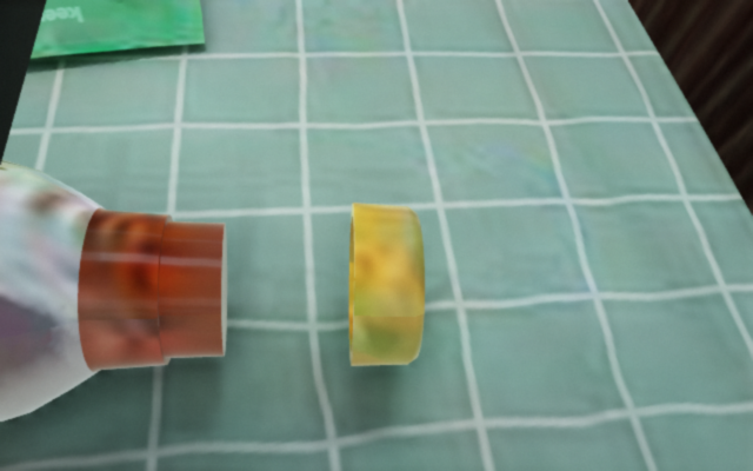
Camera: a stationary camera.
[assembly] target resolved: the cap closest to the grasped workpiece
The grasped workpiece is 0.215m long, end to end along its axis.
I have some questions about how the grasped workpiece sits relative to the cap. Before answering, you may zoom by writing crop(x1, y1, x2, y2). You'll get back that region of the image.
crop(0, 41, 430, 471)
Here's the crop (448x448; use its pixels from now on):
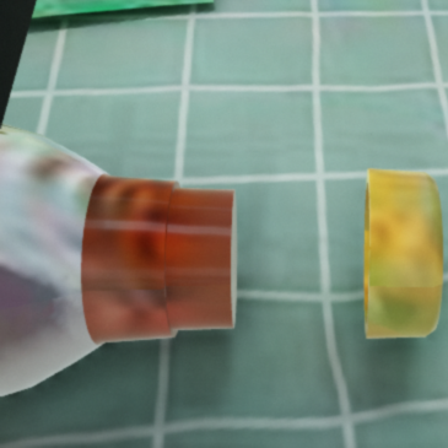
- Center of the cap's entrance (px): (367, 252)
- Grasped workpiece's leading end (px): (235, 258)
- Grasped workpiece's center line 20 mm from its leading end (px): (150, 259)
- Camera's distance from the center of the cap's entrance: 14.4 cm
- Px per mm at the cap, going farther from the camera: 0.2
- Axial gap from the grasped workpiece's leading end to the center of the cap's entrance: 33.1 mm
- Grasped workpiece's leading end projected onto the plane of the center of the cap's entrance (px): (366, 258)
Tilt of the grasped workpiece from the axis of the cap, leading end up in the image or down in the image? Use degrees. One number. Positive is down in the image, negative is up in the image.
-1.2
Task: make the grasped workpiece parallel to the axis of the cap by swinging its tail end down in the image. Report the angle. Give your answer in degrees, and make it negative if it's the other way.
-1.2
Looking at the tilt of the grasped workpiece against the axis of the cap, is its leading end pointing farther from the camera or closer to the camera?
Farther
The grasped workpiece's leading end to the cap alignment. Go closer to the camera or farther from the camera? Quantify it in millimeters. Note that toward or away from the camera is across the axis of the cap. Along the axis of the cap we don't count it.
Can't tell exactly from this view: probably between 15.0 mm closer and 13.0 mm farther. A closer look or another angle would help.
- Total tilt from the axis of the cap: 9.1 deg
